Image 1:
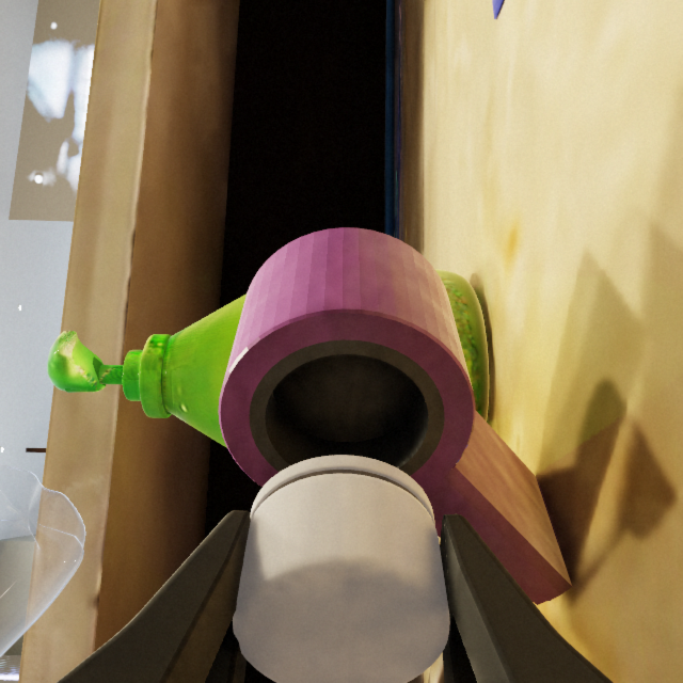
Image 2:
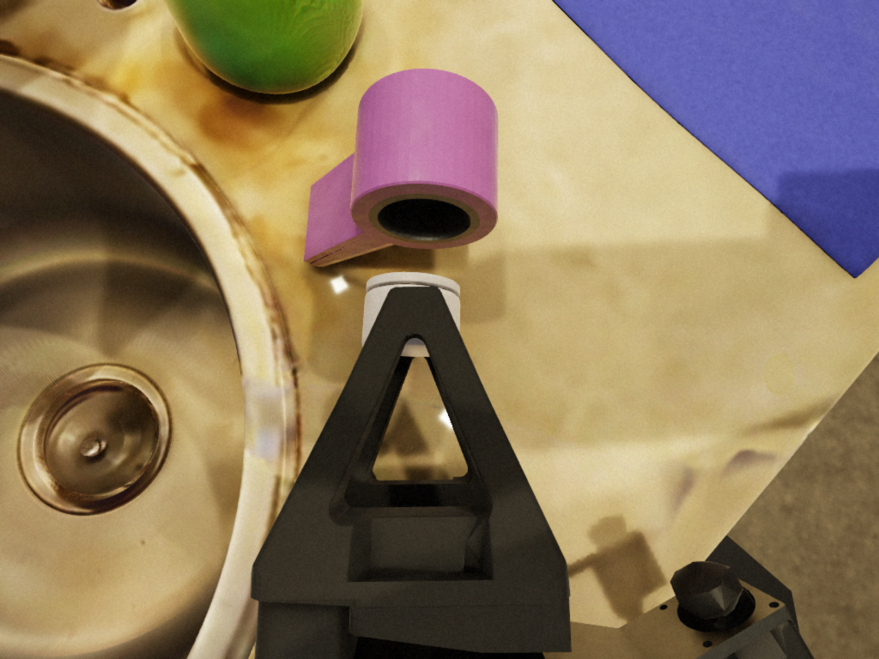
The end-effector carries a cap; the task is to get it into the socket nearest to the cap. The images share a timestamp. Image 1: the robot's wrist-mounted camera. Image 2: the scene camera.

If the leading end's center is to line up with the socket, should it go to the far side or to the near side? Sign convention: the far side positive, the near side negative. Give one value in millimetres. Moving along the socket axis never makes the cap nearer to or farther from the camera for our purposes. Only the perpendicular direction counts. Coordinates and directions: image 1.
-2.7

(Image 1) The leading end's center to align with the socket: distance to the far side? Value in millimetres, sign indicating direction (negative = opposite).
-2.7

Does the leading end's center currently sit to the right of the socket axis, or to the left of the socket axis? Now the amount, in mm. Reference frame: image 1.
0.7 mm left
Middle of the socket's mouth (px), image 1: [346, 422]
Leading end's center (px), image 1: [342, 523]
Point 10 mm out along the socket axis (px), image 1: [346, 457]
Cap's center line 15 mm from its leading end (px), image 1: [341, 599]
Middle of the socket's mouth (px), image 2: [424, 221]
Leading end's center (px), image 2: [413, 286]
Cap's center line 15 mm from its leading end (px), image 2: [411, 331]
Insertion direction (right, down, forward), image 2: [0.03, -0.98, 0.19]
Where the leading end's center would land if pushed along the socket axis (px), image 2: [416, 220]
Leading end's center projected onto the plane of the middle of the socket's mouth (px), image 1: [342, 433]
